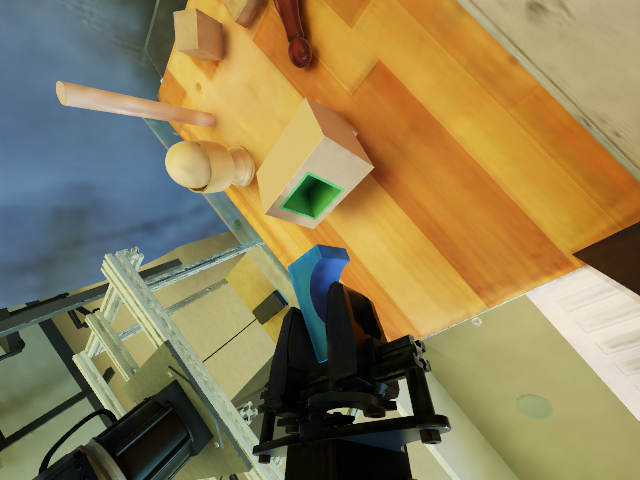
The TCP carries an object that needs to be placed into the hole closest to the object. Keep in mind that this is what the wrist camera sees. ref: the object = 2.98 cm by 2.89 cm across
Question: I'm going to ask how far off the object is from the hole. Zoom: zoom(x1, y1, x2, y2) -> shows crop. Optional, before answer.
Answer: zoom(230, 130, 440, 340)
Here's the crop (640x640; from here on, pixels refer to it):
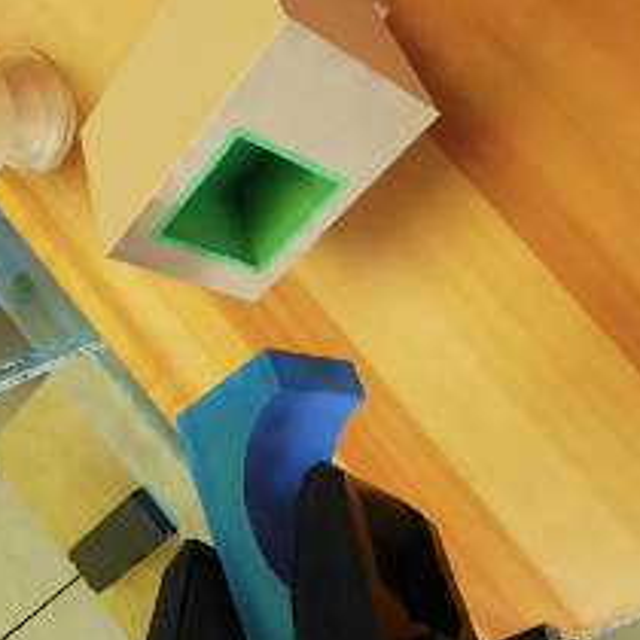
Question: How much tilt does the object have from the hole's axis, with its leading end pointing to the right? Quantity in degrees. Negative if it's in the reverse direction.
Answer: -3
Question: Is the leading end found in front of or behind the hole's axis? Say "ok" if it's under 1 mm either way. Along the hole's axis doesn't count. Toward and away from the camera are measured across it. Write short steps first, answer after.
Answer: Leading end at (264, 387), hole at (250, 209)
Gap along the axis ≈ 37.0 mm
Pushed straight in, it lands at (226, 263)
Its miss has a component of 44.1 px away from the viewer
Scale that way ≈ 2.86 px/mm
Offset = 44.1 / 2.86 = 15.4 mm
=> behind
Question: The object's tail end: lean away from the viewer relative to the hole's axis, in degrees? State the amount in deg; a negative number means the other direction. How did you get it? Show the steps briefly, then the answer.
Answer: If it were straight, the object would be seen about 59° from end-on
It's seen about 68° from end-on
Its tail end leans 68 - 59 = 9° away from the viewer, so its leading end points toward the viewer
=> 9
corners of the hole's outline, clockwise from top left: (238, 135), (340, 184), (259, 268), (159, 234)
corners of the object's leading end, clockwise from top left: (172, 416), (265, 344), (353, 358), (263, 421)
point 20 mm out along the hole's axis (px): (272, 273)
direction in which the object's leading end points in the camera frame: [-0.33, -0.84, 0.43]
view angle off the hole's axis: 46°
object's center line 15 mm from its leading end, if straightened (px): (282, 447)
